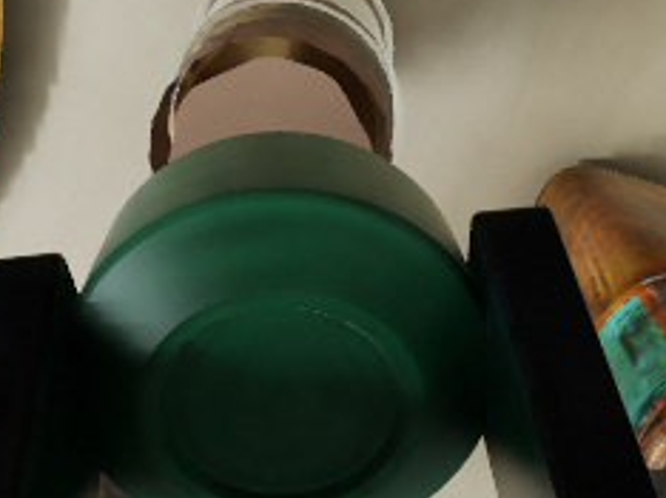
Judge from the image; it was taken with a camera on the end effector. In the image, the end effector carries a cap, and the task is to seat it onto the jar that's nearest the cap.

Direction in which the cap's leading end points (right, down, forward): [0.00, -0.46, 0.89]
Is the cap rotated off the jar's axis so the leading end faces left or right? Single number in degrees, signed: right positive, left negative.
-4
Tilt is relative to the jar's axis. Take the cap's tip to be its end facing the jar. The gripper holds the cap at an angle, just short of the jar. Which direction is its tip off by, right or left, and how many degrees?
Left, 4 degrees
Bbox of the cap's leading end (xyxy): [96, 129, 463, 444]
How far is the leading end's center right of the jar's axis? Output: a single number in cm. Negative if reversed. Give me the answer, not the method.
0.43
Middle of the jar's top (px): [267, 159]
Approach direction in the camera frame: [0.05, -0.38, 0.92]
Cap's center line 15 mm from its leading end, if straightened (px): [272, 373]
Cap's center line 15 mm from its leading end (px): [280, 385]
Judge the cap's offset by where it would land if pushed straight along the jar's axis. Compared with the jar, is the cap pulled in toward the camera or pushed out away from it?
Pushed out
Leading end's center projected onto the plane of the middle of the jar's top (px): [292, 191]
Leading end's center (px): [280, 301]
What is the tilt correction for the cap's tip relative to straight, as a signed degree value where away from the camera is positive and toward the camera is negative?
+4°
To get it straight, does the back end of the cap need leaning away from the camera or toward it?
Toward the camera
